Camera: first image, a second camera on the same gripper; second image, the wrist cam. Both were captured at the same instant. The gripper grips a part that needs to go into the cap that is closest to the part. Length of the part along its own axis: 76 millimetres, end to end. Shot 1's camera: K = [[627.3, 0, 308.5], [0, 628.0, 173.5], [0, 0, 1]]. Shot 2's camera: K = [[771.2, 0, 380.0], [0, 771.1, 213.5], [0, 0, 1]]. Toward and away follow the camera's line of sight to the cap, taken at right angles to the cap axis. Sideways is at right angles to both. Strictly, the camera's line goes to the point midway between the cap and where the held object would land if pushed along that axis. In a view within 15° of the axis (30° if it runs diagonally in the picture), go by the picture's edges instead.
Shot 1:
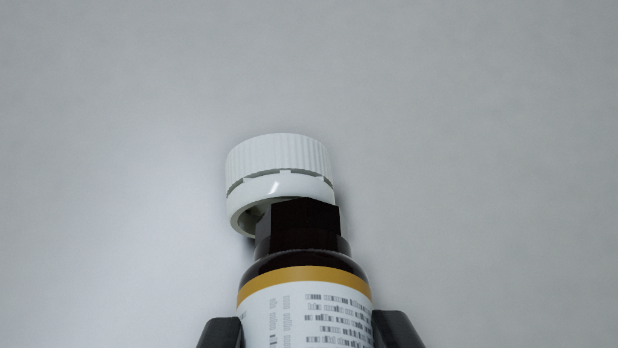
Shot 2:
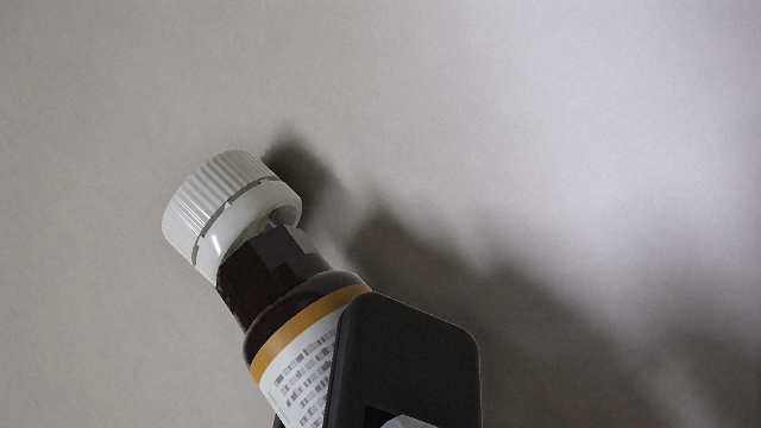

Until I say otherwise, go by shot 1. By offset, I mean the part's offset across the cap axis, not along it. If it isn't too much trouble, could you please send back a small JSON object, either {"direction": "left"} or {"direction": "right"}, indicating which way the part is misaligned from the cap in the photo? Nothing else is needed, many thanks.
{"direction": "right"}
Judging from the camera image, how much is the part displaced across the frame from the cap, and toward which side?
4 mm toward the right
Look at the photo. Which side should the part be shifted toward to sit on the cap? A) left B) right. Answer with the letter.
A
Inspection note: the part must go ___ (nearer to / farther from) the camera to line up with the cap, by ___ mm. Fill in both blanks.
Farther from, 7 mm
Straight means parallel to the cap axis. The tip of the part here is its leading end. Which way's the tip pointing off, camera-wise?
Away from the camera.
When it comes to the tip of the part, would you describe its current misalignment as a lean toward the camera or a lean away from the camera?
Away
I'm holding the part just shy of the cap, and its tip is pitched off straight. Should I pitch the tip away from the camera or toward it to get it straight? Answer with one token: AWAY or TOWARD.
TOWARD
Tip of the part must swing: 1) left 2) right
1
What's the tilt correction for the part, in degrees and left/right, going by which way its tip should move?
3.0° left
